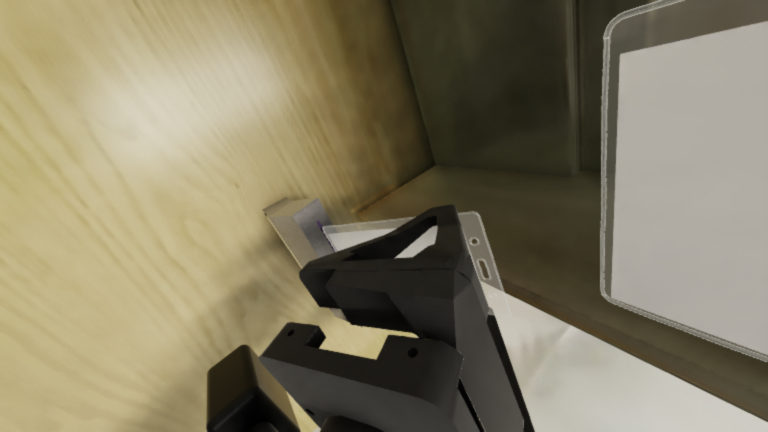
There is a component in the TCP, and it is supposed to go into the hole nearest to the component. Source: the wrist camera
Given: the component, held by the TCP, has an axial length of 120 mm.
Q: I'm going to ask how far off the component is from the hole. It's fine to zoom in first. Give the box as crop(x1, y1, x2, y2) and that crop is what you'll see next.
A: crop(260, 100, 560, 400)
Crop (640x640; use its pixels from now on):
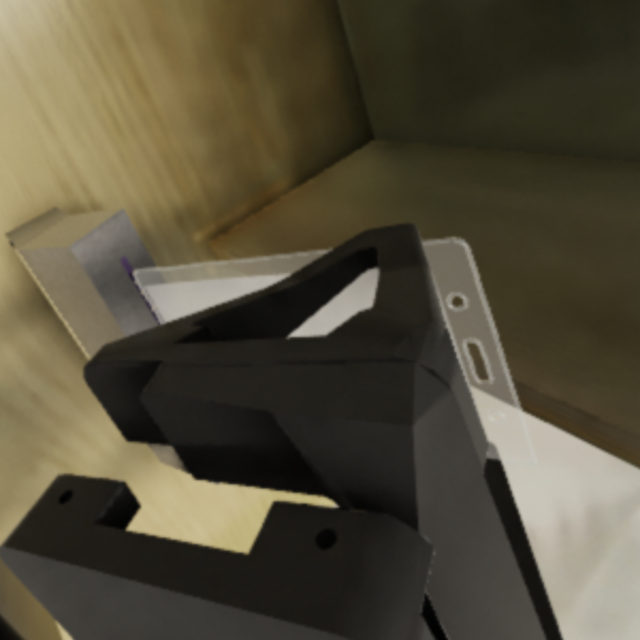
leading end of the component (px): (178, 352)
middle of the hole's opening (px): (179, 352)
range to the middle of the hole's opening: 23.2 cm
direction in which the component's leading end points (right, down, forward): [-0.78, 0.09, 0.62]
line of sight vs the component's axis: 43 degrees
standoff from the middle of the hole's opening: 3.8 mm
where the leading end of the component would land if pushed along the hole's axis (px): (172, 351)
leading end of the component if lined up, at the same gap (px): (185, 353)

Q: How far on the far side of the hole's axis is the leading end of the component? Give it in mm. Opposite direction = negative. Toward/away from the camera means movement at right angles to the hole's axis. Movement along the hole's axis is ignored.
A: -3.5

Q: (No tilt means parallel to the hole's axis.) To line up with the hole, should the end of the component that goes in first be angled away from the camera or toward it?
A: away

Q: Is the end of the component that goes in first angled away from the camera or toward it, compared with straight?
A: toward

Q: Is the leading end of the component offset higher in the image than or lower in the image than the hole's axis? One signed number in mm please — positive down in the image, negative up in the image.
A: 0.0

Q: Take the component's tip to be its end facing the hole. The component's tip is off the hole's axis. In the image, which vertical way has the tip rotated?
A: Down

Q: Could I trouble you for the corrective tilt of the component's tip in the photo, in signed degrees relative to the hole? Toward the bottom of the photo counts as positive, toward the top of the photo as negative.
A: -5°
